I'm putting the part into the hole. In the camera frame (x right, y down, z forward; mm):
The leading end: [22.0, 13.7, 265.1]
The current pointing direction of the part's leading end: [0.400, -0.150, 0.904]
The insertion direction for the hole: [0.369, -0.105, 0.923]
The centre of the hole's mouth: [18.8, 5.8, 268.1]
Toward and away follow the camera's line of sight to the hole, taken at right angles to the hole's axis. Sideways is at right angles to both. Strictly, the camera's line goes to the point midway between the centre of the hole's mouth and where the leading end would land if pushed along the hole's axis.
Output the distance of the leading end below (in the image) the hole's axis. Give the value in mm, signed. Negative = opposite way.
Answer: 9
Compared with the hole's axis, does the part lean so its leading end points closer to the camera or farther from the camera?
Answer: Closer
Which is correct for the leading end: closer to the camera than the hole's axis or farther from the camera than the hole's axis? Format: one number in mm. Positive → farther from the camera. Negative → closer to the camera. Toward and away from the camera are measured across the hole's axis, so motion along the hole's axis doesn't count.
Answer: -1
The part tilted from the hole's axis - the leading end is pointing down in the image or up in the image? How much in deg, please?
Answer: 1 degree up
